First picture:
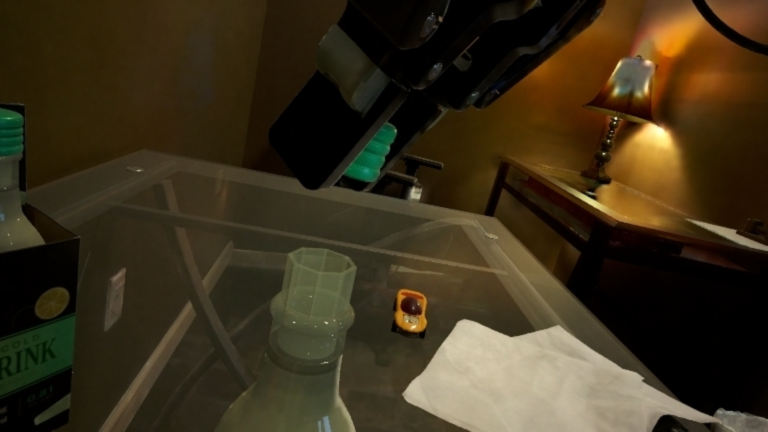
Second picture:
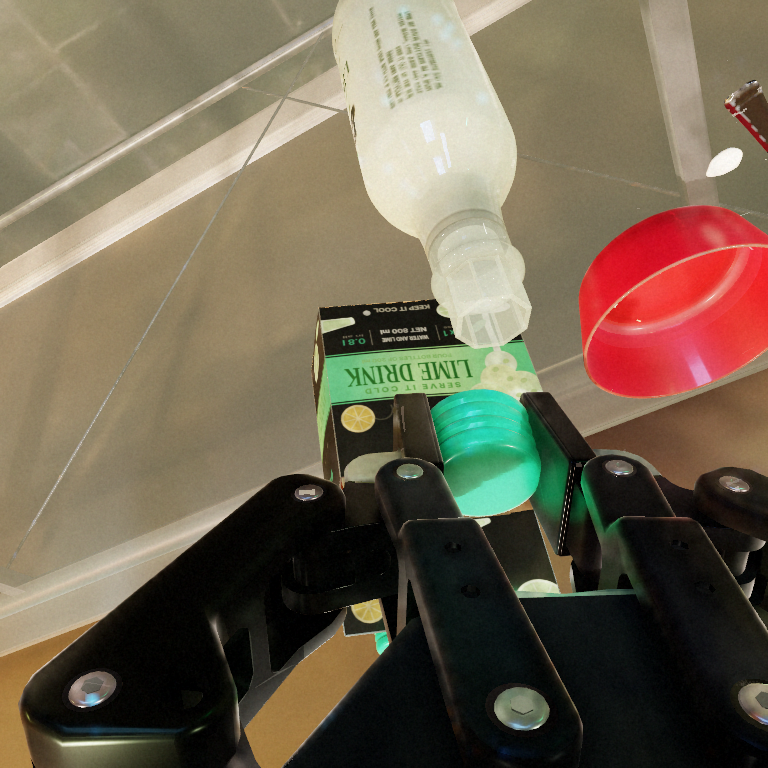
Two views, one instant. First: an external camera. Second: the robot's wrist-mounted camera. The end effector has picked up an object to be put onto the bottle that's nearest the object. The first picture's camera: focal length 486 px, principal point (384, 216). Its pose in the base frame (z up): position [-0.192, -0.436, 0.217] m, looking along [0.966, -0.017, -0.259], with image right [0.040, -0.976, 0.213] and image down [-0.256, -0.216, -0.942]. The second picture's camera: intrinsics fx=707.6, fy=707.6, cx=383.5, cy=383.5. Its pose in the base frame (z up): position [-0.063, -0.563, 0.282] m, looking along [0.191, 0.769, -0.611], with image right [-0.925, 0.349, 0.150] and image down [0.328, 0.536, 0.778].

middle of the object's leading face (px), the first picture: (336, 165)
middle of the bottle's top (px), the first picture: (322, 260)
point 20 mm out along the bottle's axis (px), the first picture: (335, 195)
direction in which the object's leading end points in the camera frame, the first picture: [-0.41, 0.89, 0.21]
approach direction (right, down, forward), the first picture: [-0.21, 0.94, 0.26]
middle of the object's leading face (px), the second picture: (474, 426)
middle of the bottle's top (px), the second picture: (493, 322)
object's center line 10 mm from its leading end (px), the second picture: (480, 458)
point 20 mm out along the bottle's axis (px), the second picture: (513, 384)
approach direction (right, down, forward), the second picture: [-0.15, -0.78, 0.61]
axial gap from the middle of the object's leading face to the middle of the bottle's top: 26.3 mm
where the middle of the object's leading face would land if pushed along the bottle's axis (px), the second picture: (451, 344)
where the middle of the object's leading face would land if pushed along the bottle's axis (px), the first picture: (321, 245)

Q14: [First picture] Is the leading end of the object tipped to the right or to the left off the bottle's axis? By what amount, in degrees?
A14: 12 degrees left

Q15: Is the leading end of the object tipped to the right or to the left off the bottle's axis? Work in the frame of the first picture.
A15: left

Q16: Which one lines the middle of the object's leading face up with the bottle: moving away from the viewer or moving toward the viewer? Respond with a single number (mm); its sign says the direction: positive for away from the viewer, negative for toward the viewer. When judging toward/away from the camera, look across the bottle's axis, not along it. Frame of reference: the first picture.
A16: -12.1

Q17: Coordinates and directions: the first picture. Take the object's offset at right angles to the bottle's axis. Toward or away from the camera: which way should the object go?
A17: Toward the camera

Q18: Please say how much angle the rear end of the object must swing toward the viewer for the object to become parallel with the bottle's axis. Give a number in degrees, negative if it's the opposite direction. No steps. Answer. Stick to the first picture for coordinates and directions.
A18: 1

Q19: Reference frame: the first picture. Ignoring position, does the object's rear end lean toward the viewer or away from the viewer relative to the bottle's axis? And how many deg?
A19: 1 degree away

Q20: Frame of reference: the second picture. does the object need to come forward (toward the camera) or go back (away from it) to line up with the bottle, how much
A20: forward, 3.3 mm

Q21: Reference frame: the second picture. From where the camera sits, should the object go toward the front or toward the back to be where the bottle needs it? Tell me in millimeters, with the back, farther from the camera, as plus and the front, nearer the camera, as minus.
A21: -3.3 mm

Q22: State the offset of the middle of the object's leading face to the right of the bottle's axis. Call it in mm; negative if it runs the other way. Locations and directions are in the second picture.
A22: -11.7

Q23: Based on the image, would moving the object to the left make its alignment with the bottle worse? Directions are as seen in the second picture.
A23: Yes
